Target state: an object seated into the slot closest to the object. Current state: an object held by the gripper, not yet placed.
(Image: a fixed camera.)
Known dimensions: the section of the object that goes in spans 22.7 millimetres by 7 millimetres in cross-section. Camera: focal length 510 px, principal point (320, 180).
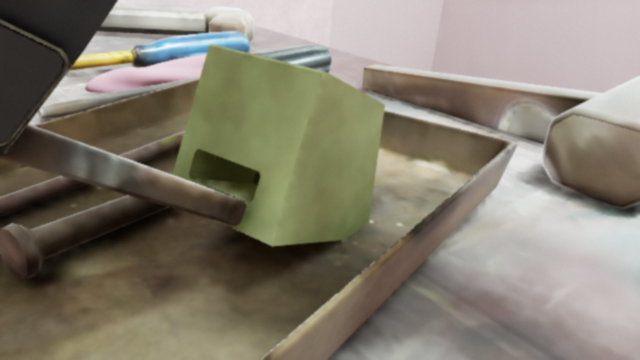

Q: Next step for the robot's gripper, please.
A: Tilt the object's back end 12° toward the bottom of the picture and 8° toward the viewer, pivoting on its leading end. Roll it 3° clockwise, as seen from its back end. Shift the object 8.5 mm toward the top of the picture. Then push it straight in.
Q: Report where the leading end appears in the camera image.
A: (217, 204)
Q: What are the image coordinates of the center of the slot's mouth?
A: (223, 174)
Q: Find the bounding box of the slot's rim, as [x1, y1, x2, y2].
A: [187, 147, 261, 203]
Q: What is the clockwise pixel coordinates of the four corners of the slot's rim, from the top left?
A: (196, 147), (261, 172), (252, 203), (187, 176)
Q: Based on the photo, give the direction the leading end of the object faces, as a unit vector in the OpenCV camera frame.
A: [0.56, 0.27, 0.78]
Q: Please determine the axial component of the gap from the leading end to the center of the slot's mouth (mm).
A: 1.6
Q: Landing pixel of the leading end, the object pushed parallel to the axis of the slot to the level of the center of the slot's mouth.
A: (221, 204)
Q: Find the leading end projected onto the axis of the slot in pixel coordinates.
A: (219, 174)
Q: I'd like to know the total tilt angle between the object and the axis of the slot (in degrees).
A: 14
